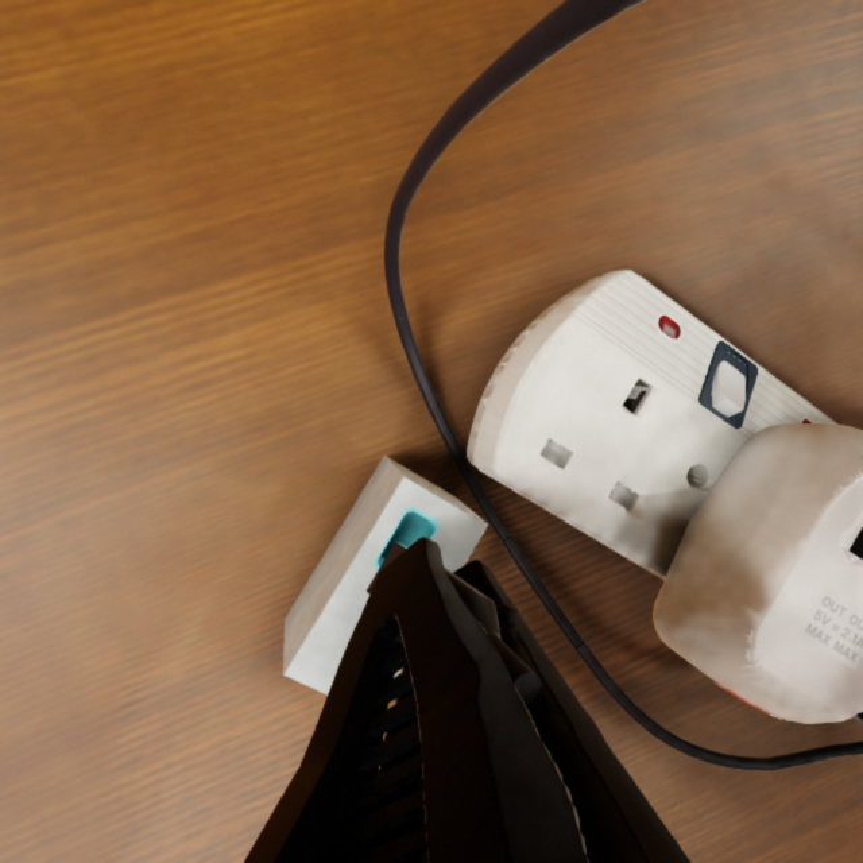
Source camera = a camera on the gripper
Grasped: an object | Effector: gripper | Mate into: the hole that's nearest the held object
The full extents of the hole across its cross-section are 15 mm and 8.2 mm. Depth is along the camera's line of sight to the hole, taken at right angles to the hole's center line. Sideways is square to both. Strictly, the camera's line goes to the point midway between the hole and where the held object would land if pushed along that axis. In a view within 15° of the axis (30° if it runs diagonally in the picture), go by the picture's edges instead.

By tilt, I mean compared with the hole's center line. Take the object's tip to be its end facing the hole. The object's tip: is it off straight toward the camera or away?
Toward, by 6°.
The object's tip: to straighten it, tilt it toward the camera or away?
Away, by 6°.
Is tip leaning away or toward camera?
toward
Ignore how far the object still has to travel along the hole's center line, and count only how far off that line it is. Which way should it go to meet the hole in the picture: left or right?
Right
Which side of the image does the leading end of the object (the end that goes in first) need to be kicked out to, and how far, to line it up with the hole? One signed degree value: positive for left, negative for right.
-11°
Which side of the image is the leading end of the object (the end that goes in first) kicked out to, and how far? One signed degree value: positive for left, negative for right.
11°
